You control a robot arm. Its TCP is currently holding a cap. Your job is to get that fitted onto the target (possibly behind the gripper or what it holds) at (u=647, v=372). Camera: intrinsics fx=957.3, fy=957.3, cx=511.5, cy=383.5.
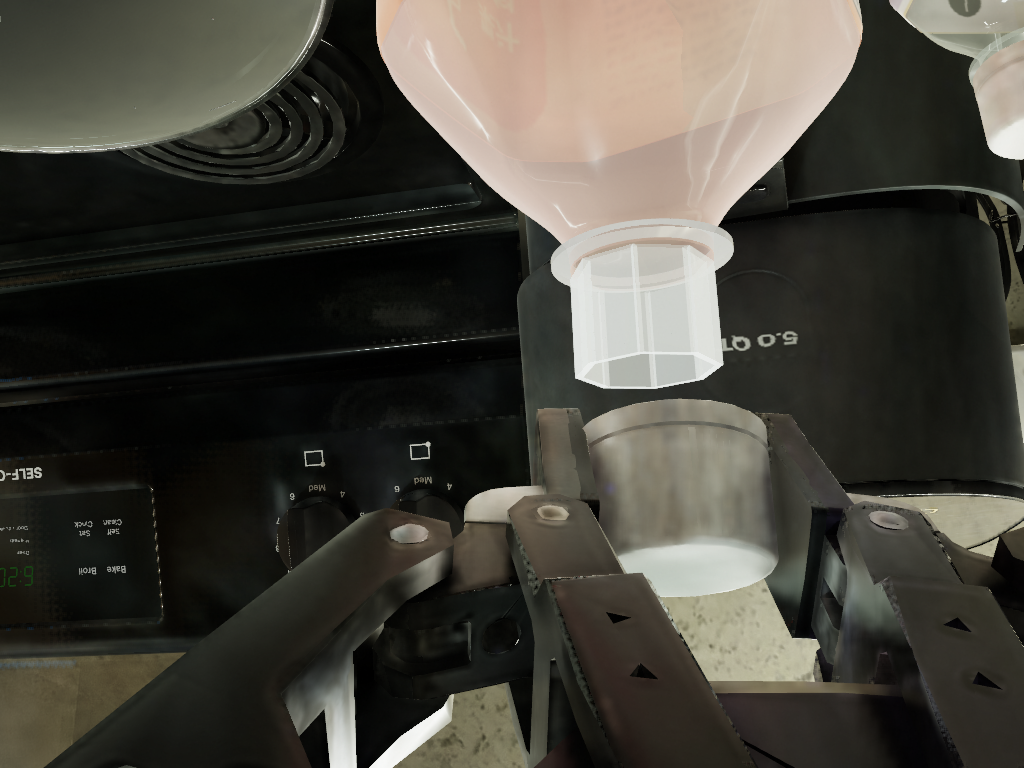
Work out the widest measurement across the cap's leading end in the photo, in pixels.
191 px
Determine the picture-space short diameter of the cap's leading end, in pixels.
79 px
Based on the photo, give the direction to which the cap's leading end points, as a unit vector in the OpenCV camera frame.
[0.00, -0.88, 0.48]
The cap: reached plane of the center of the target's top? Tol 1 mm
no
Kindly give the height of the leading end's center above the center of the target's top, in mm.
14.1 mm
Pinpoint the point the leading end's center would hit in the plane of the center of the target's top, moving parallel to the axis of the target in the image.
(662, 358)
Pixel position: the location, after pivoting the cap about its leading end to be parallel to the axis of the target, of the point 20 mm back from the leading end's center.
(678, 558)
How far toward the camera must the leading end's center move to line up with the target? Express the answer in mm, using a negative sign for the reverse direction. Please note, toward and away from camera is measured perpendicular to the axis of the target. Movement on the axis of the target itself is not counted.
-8.2
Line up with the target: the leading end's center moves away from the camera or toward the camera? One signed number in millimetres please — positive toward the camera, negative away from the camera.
-8.2
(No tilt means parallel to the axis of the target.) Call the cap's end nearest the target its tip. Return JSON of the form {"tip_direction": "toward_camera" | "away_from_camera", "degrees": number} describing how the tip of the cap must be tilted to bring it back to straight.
{"tip_direction": "toward_camera", "degrees": 13}
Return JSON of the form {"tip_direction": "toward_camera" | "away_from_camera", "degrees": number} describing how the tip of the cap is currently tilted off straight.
{"tip_direction": "away_from_camera", "degrees": 13}
